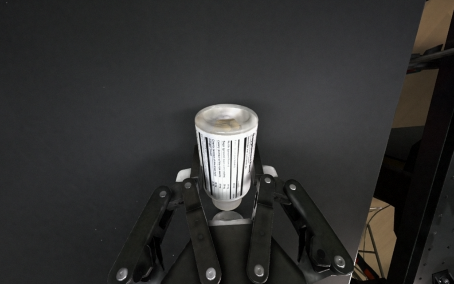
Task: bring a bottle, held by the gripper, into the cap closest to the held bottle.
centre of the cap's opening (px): [228, 221]
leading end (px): [226, 196]
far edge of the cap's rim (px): [228, 211]
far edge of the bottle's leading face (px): [226, 184]
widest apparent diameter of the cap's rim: 28 px
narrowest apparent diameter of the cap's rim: 21 px
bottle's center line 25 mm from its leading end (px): [226, 182]
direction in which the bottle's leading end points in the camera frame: [0.00, 0.82, 0.57]
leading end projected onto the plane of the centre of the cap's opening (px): [226, 223]
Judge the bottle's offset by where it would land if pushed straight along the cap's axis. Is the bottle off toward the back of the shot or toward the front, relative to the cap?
Toward the front
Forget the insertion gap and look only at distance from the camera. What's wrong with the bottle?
Too close to the camera.
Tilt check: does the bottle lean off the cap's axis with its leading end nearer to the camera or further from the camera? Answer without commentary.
further
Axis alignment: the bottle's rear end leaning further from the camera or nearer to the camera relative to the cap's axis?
nearer
